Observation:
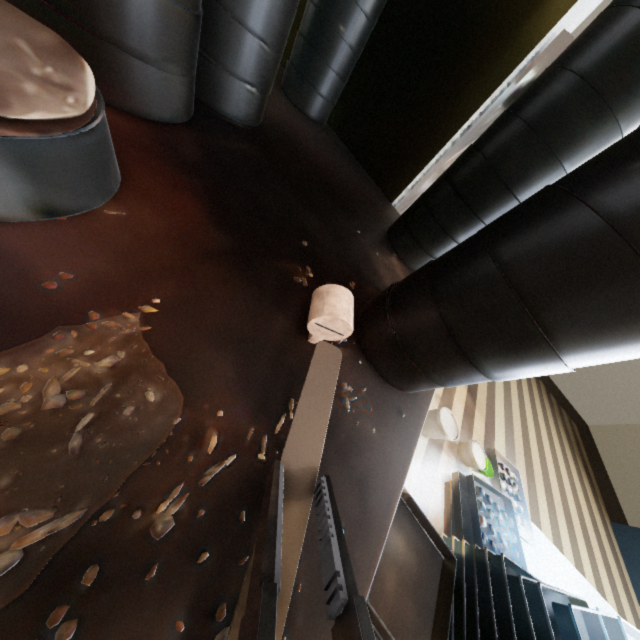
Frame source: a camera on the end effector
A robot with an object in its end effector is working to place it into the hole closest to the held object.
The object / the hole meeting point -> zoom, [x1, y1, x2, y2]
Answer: [200, 300, 410, 510]
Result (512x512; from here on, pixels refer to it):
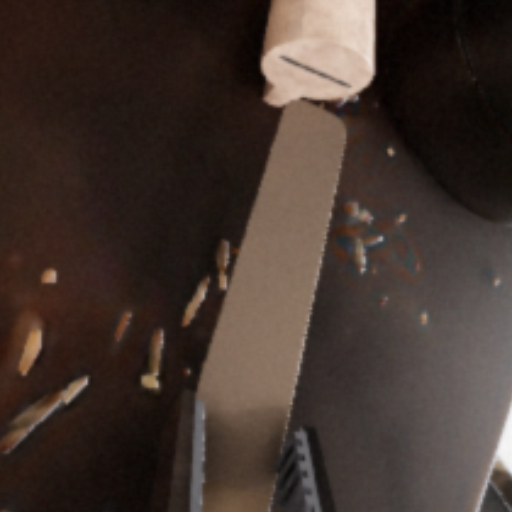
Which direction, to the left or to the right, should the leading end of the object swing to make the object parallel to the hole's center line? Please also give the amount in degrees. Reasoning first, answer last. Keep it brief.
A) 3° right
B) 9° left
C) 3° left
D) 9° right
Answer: Leading end at (319, 107)
50 mm back along its center line: (286, 235)
If it were straight, that would be at (308, 239)
The difference has a component of 22.2 px to the left
At about 2.96 px/mm, that's 22.2 / 2.96 = 7.5 mm
Its rear end leans asin(7.5 / 50) = 9° that way, so its leading end points to the right
Answer: B
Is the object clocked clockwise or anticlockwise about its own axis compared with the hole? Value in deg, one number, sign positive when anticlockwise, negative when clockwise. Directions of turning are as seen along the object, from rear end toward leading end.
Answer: +5
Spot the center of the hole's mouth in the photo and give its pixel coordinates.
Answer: (316, 72)
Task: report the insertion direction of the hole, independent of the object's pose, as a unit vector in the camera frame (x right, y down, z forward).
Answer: [0.11, -0.82, 0.56]
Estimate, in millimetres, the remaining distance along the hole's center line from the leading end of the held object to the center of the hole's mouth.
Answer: 14.7 mm
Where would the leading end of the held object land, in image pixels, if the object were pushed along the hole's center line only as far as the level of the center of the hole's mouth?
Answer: (322, 76)
